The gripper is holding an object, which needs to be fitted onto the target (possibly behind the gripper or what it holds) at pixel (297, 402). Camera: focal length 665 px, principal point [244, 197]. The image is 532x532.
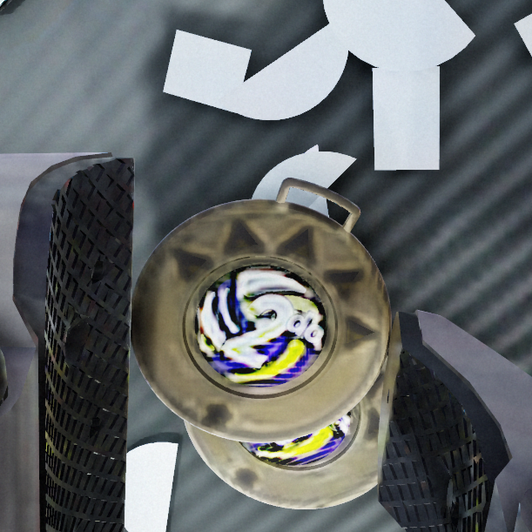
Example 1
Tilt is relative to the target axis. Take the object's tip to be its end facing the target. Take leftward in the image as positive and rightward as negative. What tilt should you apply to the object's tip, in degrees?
-9°
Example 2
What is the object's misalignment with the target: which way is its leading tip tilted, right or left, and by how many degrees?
Left, 9 degrees
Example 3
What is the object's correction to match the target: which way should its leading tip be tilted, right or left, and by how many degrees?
Right, 9 degrees
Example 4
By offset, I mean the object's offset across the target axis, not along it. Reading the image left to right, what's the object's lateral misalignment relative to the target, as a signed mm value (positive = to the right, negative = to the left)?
-8.1 mm
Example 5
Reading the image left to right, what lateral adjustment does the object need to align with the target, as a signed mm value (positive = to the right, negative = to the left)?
+8.1 mm
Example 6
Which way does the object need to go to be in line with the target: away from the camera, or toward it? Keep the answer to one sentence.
It needs to go away from the camera.
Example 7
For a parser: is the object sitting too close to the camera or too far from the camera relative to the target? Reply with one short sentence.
It is too close to the camera.
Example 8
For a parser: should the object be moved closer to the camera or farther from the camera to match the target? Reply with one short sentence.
It should be moved farther from the camera.
